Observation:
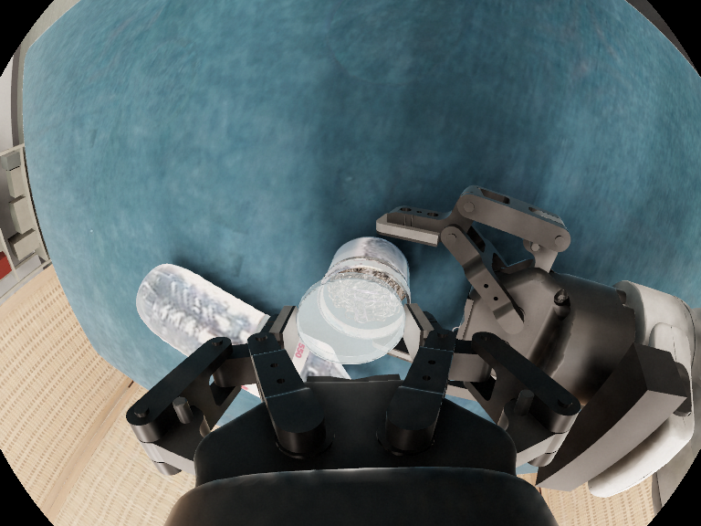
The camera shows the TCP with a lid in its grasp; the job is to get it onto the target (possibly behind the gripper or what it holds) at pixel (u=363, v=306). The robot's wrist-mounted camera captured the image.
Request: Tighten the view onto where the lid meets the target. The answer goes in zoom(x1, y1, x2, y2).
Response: zoom(270, 230, 440, 400)
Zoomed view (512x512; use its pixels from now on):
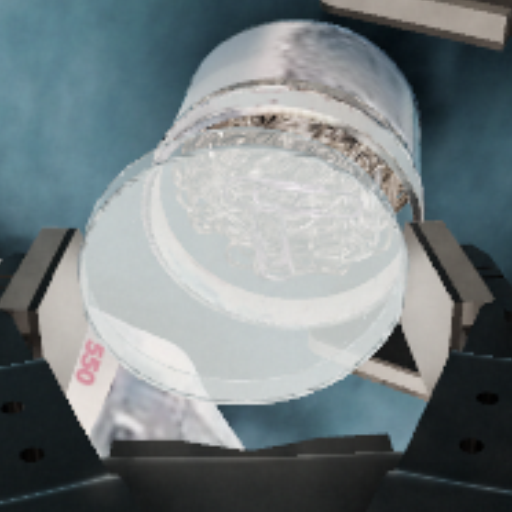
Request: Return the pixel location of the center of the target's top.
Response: [279, 230]
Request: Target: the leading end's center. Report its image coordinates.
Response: [242, 268]
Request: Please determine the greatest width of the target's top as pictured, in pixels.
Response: 284
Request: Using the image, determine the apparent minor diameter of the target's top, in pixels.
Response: 221
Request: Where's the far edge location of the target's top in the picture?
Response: [255, 326]
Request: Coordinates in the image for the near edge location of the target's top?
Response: [309, 109]
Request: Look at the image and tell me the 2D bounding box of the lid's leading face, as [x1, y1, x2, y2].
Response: [83, 126, 401, 380]
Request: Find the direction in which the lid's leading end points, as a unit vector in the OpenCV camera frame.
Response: [-0.02, -0.44, 0.90]
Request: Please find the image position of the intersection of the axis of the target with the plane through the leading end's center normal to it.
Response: [271, 268]
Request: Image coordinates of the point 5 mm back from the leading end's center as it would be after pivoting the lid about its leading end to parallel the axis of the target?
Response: [238, 286]
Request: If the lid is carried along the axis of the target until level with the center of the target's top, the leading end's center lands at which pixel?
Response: [252, 230]
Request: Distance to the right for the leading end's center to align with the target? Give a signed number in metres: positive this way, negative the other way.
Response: +0.0053
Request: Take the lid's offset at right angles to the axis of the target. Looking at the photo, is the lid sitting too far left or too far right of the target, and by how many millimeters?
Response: Too far left, 5.3 mm
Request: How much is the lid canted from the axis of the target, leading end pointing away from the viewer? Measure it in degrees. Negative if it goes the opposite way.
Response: +6
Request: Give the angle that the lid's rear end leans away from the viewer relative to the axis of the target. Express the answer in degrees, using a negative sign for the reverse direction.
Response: -6
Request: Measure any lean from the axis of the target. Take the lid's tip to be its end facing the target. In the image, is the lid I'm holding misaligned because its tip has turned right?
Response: No
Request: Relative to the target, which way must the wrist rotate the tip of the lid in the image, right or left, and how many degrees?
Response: Right, 10 degrees
